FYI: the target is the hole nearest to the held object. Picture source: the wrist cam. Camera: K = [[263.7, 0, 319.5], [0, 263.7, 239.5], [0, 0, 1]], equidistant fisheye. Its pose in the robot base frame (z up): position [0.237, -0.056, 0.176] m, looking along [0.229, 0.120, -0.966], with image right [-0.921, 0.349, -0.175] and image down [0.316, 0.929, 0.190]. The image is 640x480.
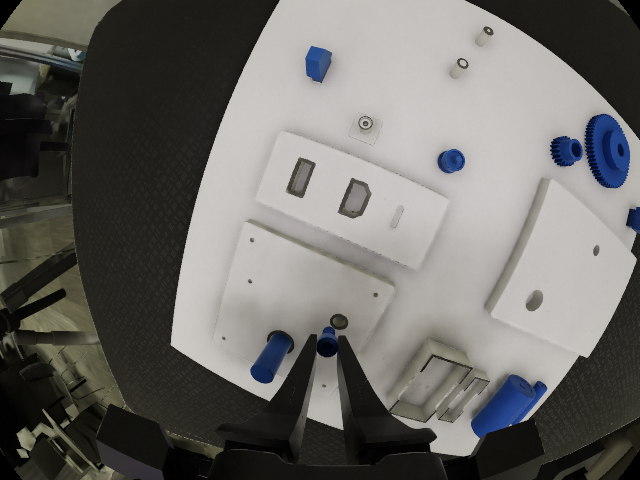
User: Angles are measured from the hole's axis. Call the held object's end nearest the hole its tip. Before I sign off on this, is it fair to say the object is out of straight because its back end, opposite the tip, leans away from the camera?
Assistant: No

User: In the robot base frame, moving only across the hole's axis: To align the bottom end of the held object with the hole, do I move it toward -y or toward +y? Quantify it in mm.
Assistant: 1.0 mm -y

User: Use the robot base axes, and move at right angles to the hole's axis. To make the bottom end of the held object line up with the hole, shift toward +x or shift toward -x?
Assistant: -x

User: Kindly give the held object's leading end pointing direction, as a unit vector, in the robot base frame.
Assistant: [0.17, 0.16, -0.97]

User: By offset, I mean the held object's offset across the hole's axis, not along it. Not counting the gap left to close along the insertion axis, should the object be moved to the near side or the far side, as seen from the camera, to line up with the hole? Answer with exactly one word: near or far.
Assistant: near

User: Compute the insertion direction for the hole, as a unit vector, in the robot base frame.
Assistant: [0.00, 0.00, -1.00]

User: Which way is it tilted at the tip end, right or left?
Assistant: left

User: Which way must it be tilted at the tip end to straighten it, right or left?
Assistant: right
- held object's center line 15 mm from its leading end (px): x=328, y=339
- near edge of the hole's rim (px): x=340, y=316
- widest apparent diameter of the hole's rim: 13 px
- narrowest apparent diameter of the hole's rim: 11 px
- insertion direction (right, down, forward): [0.17, -0.19, 0.97]
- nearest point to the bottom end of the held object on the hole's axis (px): x=337, y=328
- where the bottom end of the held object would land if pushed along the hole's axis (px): x=330, y=325
